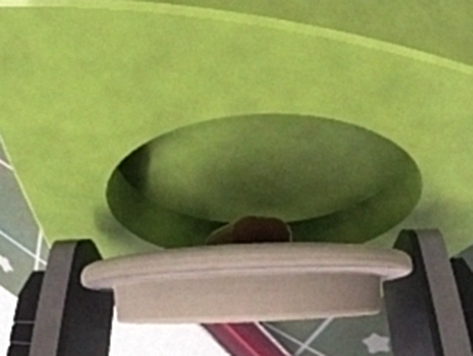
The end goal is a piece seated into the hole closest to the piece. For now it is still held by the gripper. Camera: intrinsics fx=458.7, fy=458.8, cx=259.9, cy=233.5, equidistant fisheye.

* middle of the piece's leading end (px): [244, 224]
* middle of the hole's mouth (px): [265, 210]
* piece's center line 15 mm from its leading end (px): [248, 303]
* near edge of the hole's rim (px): [266, 113]
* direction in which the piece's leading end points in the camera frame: [-0.04, -0.98, 0.18]
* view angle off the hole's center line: 64 deg
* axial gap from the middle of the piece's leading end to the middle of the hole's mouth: 4.3 mm
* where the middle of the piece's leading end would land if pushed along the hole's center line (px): [244, 204]

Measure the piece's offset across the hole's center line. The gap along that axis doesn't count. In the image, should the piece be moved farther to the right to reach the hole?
Yes

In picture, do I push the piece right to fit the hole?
Yes

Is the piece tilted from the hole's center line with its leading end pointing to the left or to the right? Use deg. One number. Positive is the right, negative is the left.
-1

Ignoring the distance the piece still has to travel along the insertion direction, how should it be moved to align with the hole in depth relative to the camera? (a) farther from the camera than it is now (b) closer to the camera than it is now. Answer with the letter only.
a

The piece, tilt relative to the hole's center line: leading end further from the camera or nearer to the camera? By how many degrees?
nearer, 12 deg

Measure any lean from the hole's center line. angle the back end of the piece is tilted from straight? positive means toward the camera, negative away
-12°
